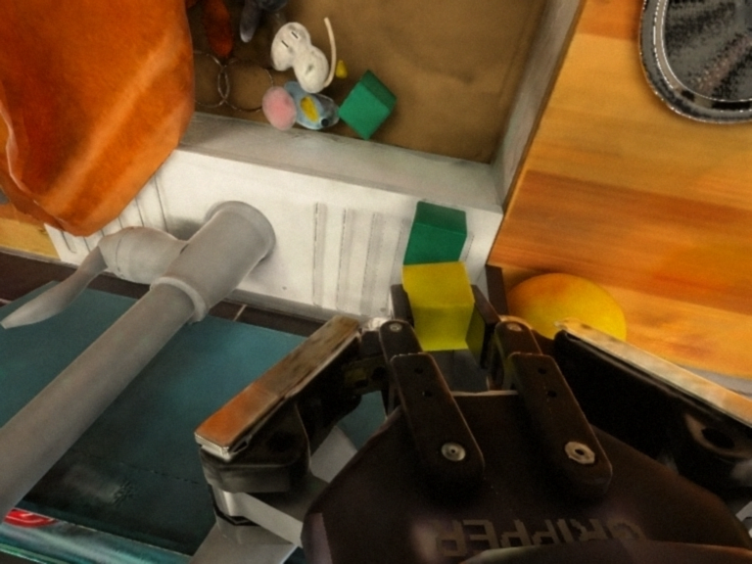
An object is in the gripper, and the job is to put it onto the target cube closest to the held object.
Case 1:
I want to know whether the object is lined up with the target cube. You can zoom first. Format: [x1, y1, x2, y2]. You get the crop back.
[360, 180, 530, 350]
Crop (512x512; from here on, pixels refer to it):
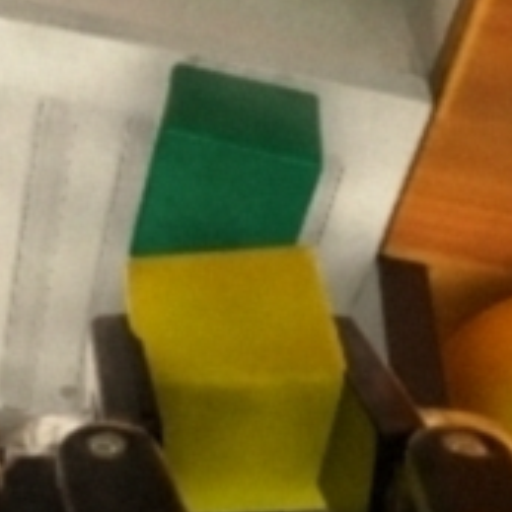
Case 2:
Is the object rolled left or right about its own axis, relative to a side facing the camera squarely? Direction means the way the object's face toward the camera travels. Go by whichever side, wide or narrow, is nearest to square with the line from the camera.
right
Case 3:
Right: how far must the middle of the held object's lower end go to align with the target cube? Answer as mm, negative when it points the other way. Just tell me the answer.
-0.7
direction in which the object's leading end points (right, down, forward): [0.00, -0.66, 0.75]
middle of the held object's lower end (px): [216, 318]
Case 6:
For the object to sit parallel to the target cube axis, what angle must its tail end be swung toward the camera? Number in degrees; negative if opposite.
5
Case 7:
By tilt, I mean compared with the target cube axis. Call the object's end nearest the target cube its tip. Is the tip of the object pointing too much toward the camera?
Yes
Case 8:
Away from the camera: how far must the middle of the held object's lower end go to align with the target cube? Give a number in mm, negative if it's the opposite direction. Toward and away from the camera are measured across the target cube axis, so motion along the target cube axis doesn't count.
-3.7
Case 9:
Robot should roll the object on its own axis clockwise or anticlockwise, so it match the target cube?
clockwise
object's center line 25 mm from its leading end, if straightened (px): [207, 420]
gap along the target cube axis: 25.5 mm
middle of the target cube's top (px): [221, 216]
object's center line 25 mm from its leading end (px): [236, 431]
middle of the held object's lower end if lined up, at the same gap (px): [213, 299]
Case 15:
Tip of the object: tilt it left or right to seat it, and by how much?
Right by 10°
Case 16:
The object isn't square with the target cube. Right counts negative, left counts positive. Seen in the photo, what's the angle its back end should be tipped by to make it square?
10°
